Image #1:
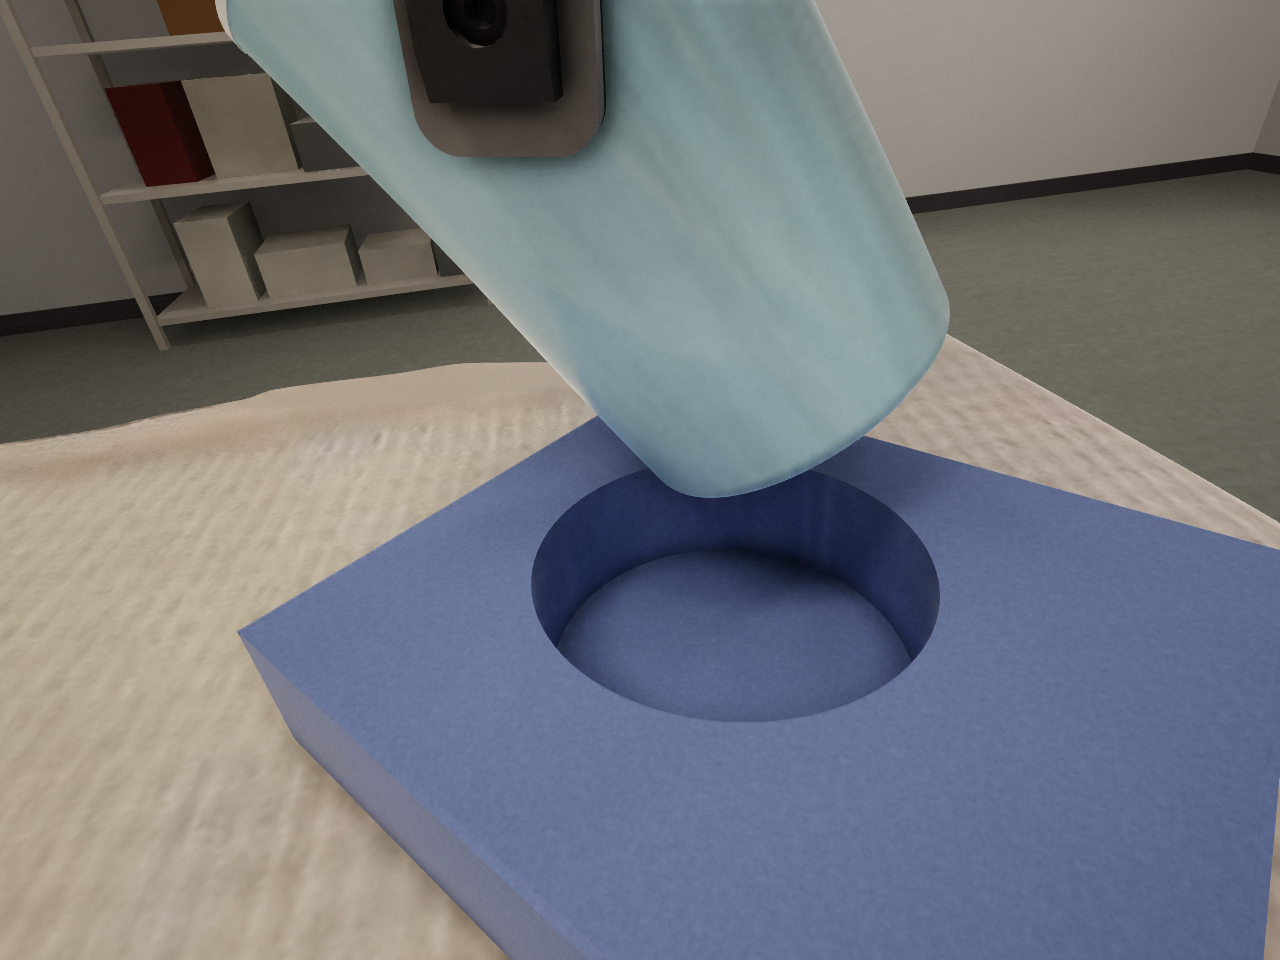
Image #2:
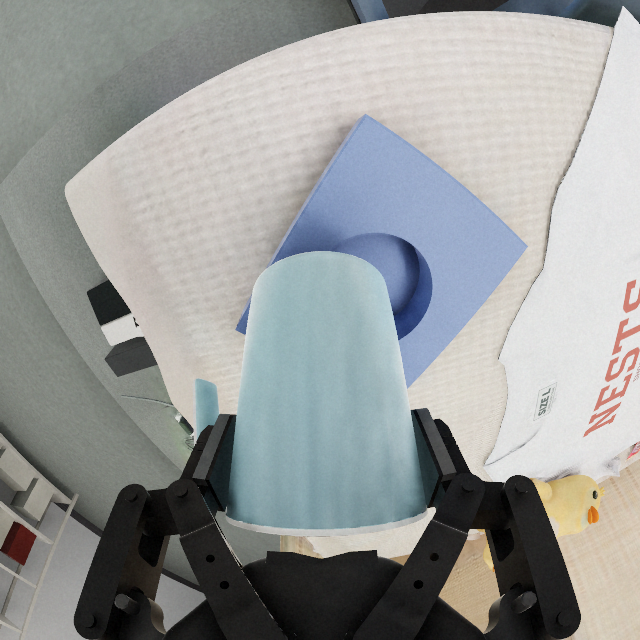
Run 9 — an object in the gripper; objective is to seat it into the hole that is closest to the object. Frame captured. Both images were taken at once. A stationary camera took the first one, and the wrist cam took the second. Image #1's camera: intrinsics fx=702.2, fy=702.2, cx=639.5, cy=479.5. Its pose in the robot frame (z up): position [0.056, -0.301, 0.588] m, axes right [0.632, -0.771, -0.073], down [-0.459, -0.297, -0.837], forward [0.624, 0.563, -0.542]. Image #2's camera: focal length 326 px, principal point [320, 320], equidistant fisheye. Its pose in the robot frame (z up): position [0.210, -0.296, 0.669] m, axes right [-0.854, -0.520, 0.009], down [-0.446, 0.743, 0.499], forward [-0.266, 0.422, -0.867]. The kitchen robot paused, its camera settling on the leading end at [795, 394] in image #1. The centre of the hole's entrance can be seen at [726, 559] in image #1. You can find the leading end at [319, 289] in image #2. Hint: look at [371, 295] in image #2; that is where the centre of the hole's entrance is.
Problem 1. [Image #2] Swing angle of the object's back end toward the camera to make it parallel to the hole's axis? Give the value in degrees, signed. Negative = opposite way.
32
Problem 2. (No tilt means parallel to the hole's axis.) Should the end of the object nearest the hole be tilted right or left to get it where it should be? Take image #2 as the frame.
left
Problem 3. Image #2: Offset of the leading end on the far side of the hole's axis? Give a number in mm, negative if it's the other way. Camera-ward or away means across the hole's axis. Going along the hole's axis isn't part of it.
-19.1
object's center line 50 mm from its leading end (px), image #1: [651, 184]
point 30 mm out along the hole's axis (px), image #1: [725, 419]
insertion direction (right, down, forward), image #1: [0.07, 0.84, 0.54]
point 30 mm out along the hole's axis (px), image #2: [380, 322]
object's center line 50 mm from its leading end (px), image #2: [322, 388]
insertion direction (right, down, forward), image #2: [-0.01, -0.50, 0.87]
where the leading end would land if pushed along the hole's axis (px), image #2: [318, 274]
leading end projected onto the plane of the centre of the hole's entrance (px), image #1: [791, 475]
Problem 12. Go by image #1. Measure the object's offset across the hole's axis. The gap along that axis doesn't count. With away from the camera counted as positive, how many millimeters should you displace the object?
-30.1 mm
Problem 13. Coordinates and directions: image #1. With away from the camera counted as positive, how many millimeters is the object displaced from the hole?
30.1 mm
